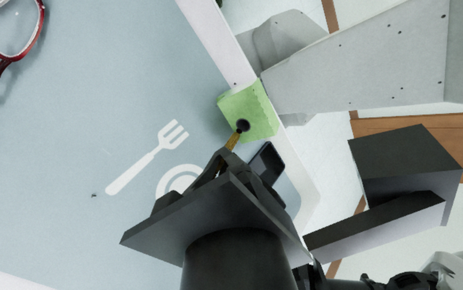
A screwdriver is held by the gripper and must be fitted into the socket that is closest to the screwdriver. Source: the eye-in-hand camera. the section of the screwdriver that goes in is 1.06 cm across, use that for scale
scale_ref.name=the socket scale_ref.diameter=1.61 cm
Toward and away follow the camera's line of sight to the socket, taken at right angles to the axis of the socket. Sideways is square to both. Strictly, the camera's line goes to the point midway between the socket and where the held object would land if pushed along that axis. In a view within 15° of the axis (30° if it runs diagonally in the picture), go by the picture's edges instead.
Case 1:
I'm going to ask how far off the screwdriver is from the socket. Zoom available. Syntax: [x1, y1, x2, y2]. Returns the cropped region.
[190, 80, 290, 180]
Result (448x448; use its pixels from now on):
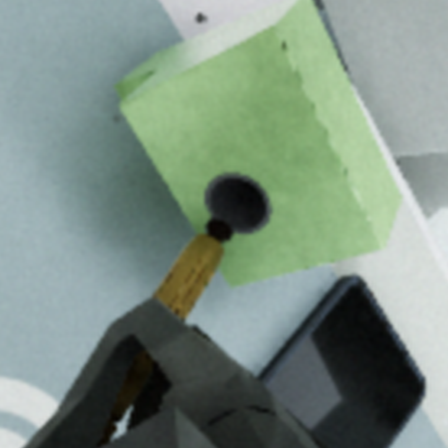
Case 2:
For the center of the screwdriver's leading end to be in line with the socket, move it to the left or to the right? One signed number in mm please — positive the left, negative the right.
-0.2
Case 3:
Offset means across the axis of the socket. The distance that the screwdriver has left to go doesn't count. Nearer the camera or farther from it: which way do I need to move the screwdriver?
Nearer the camera.
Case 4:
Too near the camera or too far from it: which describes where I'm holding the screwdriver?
Too far from it.
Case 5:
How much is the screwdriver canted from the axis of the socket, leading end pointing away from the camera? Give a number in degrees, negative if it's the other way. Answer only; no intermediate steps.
-18
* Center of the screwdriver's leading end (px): [220, 227]
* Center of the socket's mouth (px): [237, 204]
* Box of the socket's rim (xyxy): [209, 177, 266, 229]
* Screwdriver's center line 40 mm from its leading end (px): [146, 341]
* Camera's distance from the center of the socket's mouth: 18.7 cm
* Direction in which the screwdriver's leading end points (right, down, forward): [0.49, -0.75, 0.45]
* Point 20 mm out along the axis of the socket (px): [210, 245]
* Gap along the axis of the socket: 1.2 mm
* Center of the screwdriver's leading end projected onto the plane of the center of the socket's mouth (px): [222, 225]
